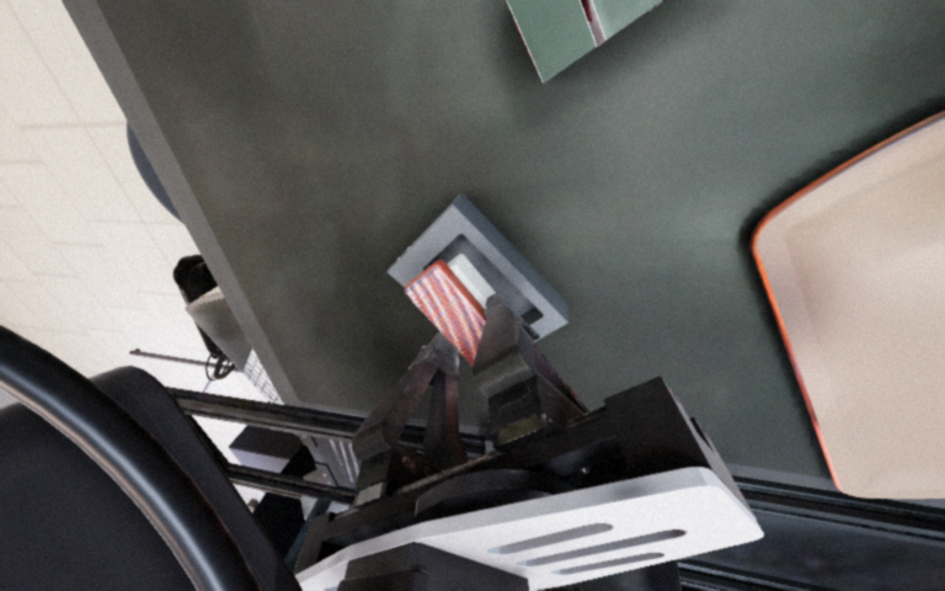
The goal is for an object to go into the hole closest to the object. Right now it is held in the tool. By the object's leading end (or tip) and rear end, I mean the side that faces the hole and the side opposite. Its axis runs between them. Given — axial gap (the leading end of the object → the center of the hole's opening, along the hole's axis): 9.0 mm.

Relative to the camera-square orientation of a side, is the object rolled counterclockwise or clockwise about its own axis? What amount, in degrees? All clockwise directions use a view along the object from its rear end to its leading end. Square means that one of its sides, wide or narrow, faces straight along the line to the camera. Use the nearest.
Clockwise, 34°

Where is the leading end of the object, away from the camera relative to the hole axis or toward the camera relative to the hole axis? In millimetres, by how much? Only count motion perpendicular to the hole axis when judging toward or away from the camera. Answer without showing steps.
Away, 8.1 mm

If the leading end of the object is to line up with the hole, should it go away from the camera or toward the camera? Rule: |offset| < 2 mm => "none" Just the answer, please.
Toward

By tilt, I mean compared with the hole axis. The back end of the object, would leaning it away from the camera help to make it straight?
Yes

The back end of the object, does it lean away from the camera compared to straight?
No

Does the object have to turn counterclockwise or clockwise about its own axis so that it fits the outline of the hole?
Counterclockwise

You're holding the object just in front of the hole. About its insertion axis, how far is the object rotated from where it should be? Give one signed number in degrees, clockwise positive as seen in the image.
+4°
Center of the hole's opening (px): (483, 292)
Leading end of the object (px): (478, 311)
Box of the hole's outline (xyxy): [421, 232, 545, 342]
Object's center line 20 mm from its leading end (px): (472, 328)
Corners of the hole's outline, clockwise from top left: (421, 269), (461, 232), (545, 315), (501, 342)
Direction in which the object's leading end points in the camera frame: [0.17, -0.42, 0.89]
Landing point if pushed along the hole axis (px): (481, 303)
